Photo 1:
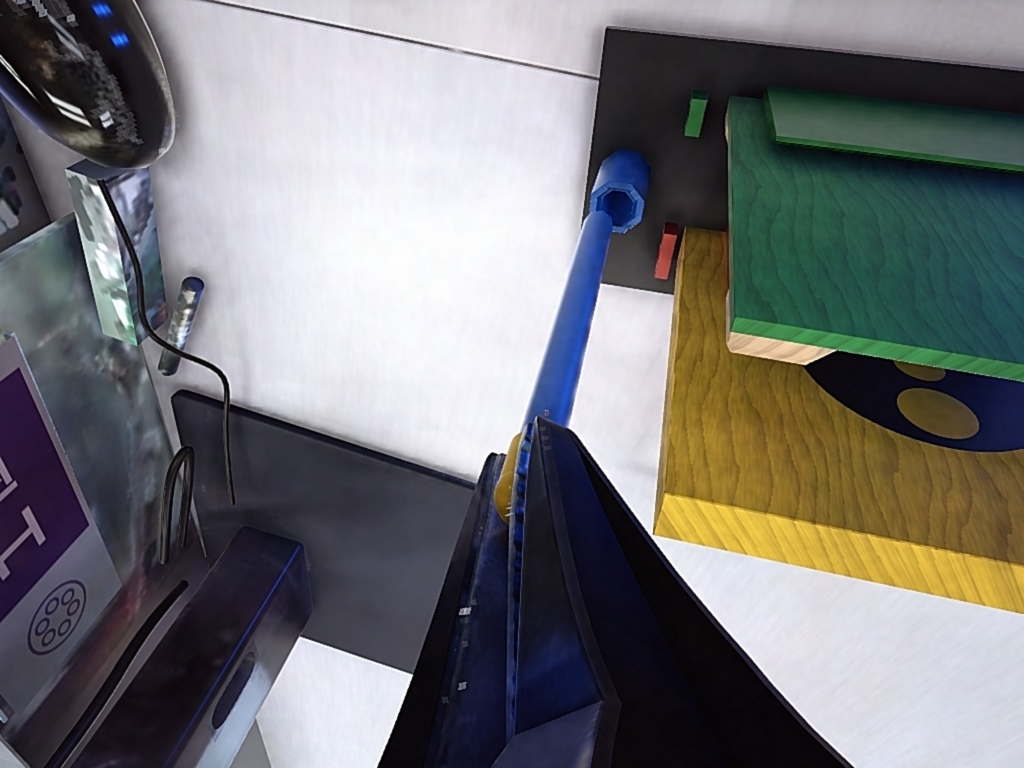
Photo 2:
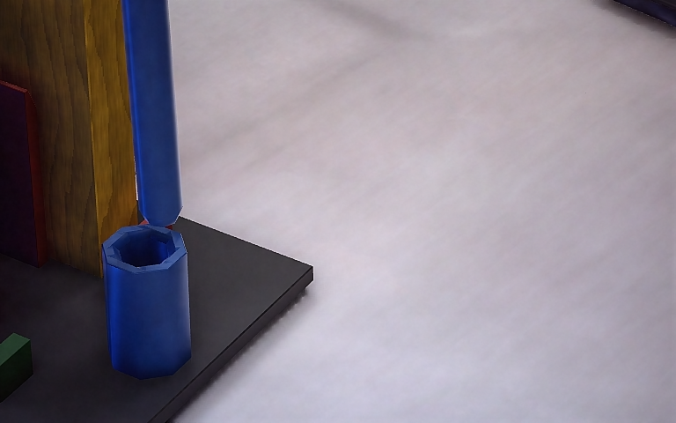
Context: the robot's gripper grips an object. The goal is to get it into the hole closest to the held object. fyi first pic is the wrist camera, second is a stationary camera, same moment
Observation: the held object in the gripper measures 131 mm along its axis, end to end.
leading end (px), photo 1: (599, 220)
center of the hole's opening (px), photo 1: (616, 207)
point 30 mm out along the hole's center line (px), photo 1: (605, 248)
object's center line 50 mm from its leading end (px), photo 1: (579, 296)
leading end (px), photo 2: (162, 218)
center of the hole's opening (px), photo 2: (143, 247)
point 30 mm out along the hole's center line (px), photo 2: (138, 135)
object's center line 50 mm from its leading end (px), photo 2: (146, 25)
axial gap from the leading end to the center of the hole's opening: 8.9 mm
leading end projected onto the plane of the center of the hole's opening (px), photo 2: (163, 251)
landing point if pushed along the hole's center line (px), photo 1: (602, 209)
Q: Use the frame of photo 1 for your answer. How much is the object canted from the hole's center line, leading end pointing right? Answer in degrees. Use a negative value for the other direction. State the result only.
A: -1
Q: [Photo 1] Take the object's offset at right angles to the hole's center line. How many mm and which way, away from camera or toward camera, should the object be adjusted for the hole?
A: 1.8 mm toward the camera.
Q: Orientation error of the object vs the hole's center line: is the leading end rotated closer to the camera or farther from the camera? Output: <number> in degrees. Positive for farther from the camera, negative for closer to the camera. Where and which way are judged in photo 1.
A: 1
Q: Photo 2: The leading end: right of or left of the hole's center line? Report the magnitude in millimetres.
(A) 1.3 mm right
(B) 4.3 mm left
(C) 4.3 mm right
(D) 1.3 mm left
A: C
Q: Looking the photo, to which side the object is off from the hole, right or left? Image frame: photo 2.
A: Right
